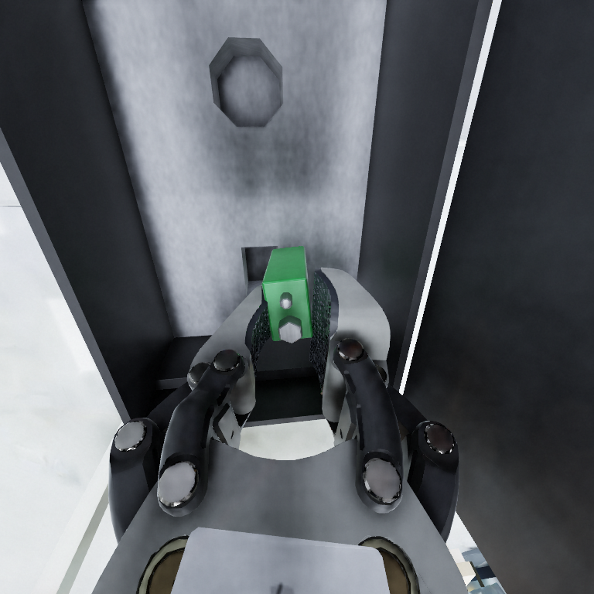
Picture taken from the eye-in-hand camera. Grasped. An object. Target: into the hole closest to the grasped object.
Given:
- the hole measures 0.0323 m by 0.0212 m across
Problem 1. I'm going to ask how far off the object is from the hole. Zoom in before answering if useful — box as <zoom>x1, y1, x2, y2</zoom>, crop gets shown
<zoom>200, 200, 380, 380</zoom>
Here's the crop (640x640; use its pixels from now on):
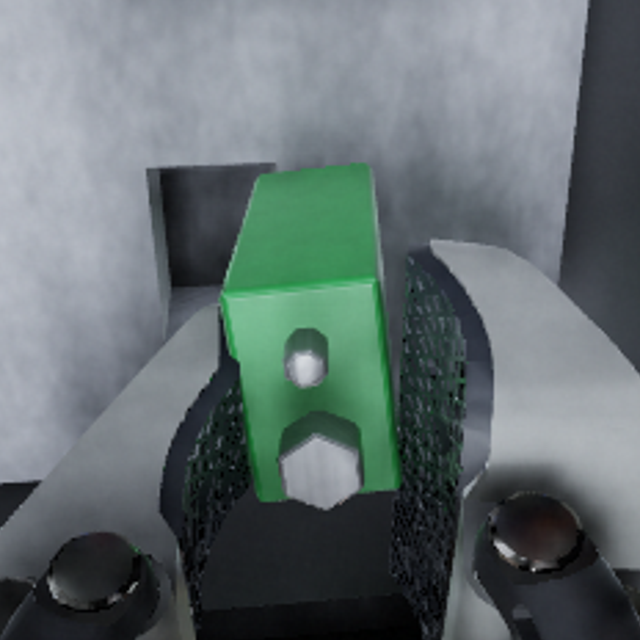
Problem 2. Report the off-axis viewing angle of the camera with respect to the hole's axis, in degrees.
23°
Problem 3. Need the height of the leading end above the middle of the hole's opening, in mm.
2.8 mm
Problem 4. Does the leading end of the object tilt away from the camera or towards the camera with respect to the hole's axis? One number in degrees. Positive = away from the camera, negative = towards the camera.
2
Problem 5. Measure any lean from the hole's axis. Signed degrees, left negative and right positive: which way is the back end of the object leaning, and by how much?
-7°
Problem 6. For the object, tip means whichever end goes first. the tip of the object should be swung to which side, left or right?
left
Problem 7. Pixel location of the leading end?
(324, 253)
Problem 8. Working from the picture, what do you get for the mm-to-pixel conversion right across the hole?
5.9
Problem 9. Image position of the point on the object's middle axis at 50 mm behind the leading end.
(315, 398)
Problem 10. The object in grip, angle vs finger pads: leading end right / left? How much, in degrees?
0°
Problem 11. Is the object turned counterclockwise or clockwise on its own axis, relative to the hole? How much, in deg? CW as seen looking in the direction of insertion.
counterclockwise, 6°
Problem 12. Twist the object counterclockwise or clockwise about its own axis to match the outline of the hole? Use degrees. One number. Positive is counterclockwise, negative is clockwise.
-6
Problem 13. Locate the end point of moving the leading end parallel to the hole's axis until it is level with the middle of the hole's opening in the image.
(323, 247)
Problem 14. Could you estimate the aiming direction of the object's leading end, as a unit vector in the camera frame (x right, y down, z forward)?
[0.00, -0.44, 0.90]
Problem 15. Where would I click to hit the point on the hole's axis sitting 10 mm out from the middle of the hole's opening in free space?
(218, 281)
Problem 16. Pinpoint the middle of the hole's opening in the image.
(218, 257)
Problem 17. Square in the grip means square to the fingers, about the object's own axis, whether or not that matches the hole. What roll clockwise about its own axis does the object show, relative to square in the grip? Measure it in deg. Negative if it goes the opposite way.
-7
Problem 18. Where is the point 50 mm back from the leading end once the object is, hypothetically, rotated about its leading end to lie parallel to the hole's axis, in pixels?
(364, 409)
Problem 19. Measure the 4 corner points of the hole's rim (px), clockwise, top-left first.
(144, 167), (277, 161), (284, 338), (163, 345)
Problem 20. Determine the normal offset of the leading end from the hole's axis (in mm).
17.8 mm
